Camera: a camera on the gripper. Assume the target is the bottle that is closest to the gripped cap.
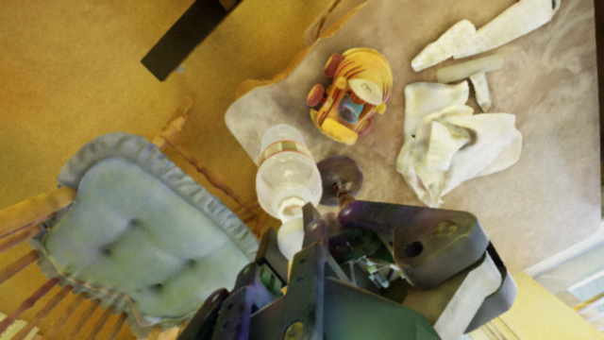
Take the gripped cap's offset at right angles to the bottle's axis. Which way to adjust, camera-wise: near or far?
Far.

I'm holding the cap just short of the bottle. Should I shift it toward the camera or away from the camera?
I should shift it away from the camera.
